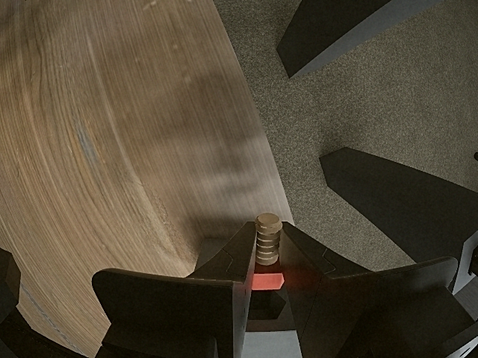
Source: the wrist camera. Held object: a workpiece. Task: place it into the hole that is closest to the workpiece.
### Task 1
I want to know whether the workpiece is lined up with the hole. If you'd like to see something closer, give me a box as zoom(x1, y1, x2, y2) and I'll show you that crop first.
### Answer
zoom(180, 160, 350, 330)
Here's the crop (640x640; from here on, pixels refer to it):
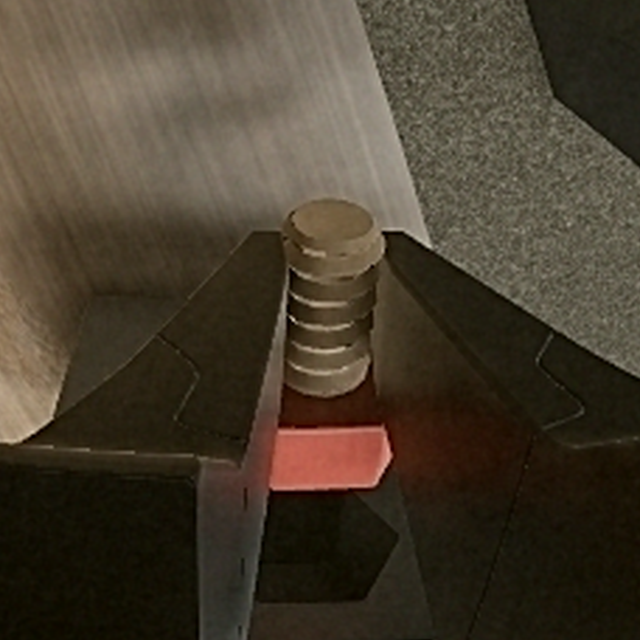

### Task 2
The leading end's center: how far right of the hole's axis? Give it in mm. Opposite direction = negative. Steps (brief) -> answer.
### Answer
Leading end at [315, 427], hole at [305, 539]
Gap along the axis ≈ 25.6 mm
Pushed straight in, it lands at [301, 548]
Its miss has a component of 3.0 px left
Scale that way ≈ 6.31 px/mm
Offset = 3.0 / 6.31 = 0.5 mm
Answer: -0.5

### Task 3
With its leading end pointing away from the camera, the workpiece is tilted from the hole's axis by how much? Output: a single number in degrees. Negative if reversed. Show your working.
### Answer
If it were straight, the workpiece would be seen about 51° from end-on
It's seen about 44° from end-on
Its rear end leans 51 - 44 = 7° closer to the camera, so its leading end points farther from the camera
Answer: 7

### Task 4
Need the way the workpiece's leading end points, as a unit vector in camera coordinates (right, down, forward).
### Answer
[-0.01, 0.93, 0.37]

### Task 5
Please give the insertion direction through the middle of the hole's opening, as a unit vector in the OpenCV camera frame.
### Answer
[-0.03, 0.97, 0.25]

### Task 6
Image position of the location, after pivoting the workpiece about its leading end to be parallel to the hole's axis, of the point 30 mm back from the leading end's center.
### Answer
[333, 239]
